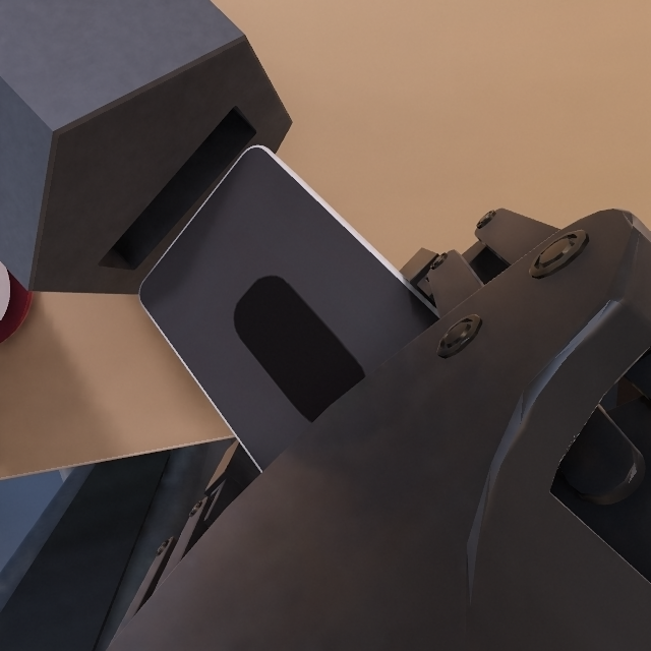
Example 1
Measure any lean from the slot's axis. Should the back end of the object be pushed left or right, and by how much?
Right, 2.6°
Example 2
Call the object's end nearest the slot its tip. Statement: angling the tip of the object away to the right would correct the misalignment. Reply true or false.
false
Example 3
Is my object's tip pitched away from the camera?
Yes.
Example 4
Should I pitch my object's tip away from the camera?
No.
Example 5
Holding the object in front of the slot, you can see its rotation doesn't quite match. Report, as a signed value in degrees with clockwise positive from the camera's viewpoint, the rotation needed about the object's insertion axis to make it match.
+4.8 degrees
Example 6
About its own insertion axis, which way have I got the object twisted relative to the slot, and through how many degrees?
Counterclockwise, through 4.8 degrees.
